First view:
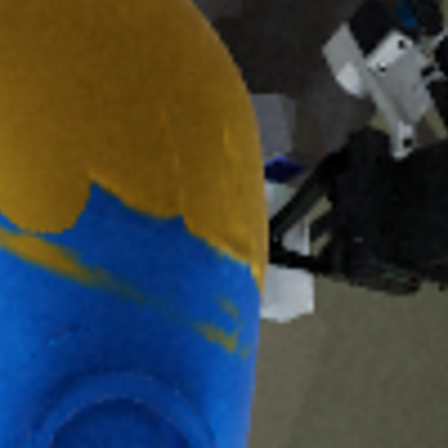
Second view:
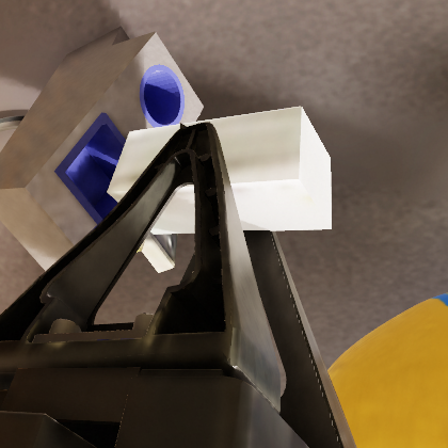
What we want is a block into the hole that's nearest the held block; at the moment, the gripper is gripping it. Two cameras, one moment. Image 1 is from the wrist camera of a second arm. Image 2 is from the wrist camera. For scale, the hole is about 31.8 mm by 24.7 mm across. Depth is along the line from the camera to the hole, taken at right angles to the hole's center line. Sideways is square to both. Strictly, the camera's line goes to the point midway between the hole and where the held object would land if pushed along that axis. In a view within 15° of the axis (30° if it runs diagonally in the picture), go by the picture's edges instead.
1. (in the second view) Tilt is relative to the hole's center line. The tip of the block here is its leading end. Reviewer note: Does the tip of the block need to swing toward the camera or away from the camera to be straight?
The tip needs to swing 9° away from the camera.

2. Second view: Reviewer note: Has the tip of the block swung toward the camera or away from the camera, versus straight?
The tip has swung 9° toward the camera.

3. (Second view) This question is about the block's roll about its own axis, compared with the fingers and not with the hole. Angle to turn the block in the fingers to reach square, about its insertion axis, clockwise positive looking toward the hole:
+6°

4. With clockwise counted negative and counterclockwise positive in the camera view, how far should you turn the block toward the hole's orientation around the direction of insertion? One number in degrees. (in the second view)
-13°

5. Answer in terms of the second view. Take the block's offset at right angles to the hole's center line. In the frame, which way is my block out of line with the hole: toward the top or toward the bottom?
bottom

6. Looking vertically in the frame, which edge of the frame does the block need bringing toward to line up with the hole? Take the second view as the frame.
The top edge

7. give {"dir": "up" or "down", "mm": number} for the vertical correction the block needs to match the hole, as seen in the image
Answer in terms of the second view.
{"dir": "up", "mm": 3}

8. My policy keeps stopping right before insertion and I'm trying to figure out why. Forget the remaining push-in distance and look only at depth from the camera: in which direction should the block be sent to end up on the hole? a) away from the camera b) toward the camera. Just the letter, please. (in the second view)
b

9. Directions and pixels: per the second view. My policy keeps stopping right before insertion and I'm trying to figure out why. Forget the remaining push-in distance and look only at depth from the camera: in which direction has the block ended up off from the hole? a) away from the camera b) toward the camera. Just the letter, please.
a
